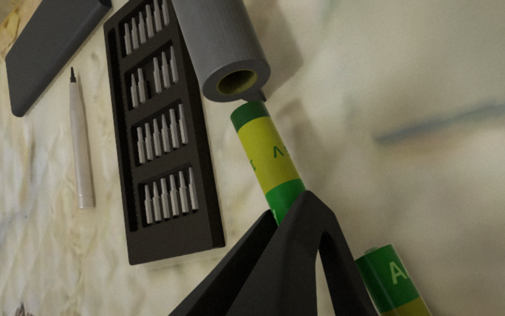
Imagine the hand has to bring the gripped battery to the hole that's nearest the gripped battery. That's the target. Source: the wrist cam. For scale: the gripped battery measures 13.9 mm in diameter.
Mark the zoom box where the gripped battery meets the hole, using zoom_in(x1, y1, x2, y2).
zoom_in(180, 30, 380, 230)
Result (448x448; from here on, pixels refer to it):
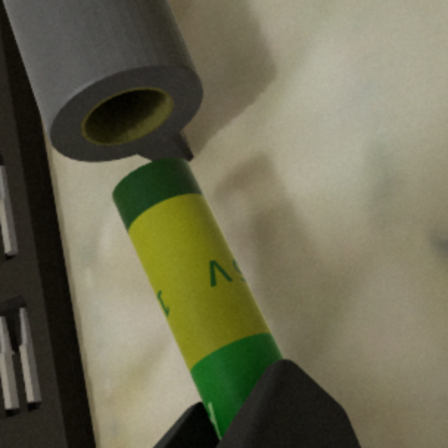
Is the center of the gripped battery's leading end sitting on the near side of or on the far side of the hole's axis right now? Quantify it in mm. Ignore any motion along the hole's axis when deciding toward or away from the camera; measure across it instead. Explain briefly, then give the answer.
Leading end at (150, 181), hole at (127, 117)
Gap along the axis ≈ 11.3 mm
Pushed straight in, it lands at (129, 124)
Its miss has a component of 7.2 px to the far side
Scale that way ≈ 3.06 px/mm
Offset = 7.2 / 3.06 = 2.4 mm
Answer: Far side, 2.4 mm
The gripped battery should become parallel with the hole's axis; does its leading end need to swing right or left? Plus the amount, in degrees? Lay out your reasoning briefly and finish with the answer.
Leading end at (150, 181)
30 mm back along its center line: (225, 341)
If it were straight, that would be at (212, 347)
The difference has a component of 14.7 px right
At about 6.53 px/mm, that's 14.7 / 6.53 = 2.3 mm
Its tail end leans asin(2.3 / 30) = 4° that way, so its leading end points left
Answer: Right, 4°
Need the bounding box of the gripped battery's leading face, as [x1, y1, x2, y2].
[111, 155, 189, 205]
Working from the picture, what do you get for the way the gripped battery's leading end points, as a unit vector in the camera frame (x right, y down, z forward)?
[-0.39, -0.86, 0.33]
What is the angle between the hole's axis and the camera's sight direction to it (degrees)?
60°
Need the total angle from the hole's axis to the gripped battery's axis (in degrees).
4°
